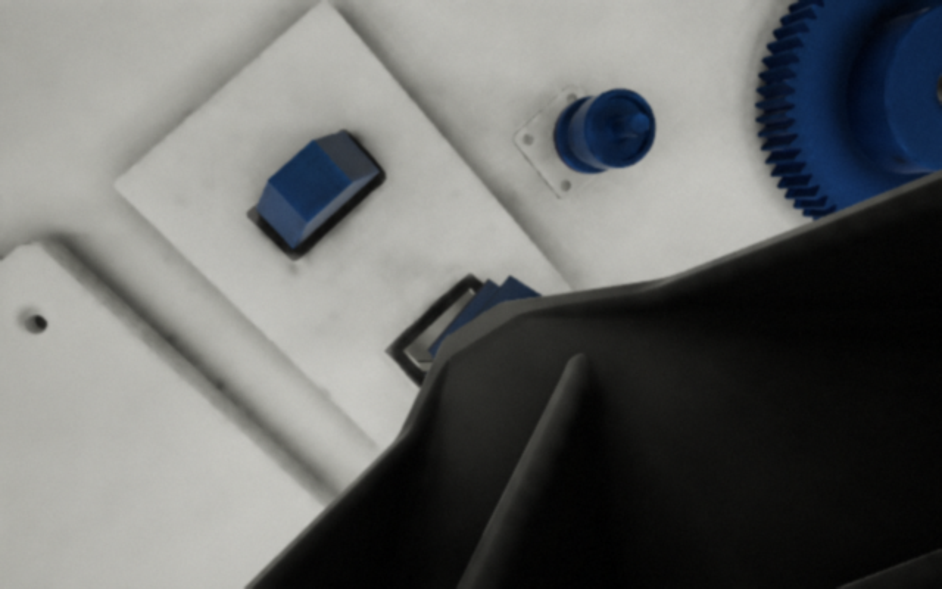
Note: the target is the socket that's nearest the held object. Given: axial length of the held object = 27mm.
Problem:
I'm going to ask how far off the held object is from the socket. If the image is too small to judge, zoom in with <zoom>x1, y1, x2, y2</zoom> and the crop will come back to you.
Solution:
<zoom>350, 200, 580, 430</zoom>
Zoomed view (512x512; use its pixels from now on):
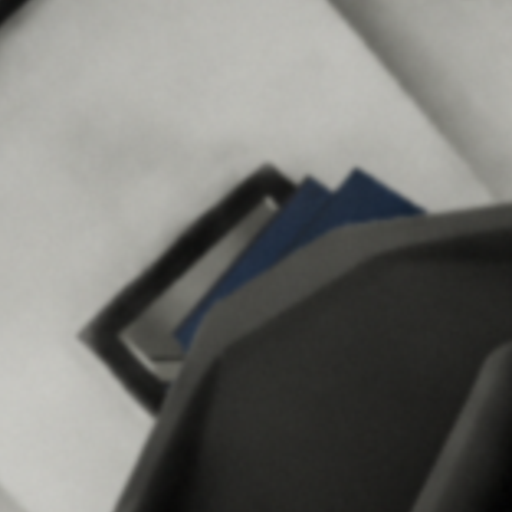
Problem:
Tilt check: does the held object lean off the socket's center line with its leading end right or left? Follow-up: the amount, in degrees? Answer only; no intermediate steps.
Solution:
left, 3.8°
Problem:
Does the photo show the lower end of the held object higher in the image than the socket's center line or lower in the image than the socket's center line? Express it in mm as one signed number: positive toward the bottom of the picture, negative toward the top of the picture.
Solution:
-4
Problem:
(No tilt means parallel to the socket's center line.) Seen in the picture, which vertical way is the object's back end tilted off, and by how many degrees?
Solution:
Down, 5.7°
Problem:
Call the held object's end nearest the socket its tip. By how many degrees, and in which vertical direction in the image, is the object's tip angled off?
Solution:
5.7° up
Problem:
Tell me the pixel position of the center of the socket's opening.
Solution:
(228, 303)
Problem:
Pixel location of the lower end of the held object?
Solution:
(275, 283)
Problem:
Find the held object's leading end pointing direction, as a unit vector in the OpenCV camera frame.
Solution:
[-0.27, -0.23, 0.93]
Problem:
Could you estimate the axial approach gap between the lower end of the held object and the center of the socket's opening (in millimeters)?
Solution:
13 mm
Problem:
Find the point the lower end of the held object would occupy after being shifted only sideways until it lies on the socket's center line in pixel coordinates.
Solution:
(259, 336)
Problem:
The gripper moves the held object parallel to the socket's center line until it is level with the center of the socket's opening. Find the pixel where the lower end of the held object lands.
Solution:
(243, 255)
